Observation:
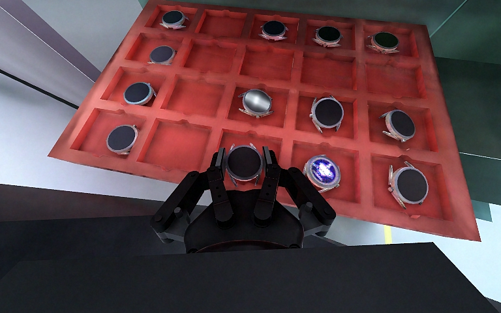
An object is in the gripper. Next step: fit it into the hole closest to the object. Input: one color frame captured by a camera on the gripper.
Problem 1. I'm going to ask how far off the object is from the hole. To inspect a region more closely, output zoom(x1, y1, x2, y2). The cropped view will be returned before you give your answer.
zoom(170, 120, 320, 270)
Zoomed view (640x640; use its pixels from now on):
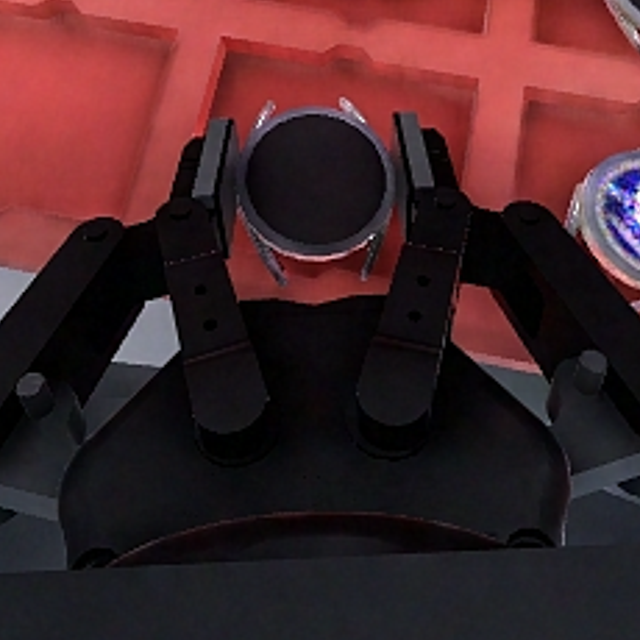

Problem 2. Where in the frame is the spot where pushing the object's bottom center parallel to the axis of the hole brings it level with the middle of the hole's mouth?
(317, 202)

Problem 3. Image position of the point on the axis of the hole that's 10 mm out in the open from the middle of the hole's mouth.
(326, 143)

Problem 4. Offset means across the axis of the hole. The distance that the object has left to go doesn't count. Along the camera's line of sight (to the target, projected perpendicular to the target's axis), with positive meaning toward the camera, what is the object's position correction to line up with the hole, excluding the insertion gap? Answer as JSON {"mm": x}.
{"mm": -16}

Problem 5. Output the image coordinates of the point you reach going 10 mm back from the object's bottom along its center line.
(316, 177)

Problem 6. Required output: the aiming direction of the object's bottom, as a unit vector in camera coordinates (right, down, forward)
[-0.10, 0.39, 0.91]

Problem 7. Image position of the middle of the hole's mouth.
(327, 154)

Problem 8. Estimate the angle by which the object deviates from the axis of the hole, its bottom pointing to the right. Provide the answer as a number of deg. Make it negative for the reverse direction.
-7

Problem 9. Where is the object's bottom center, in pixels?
(314, 189)
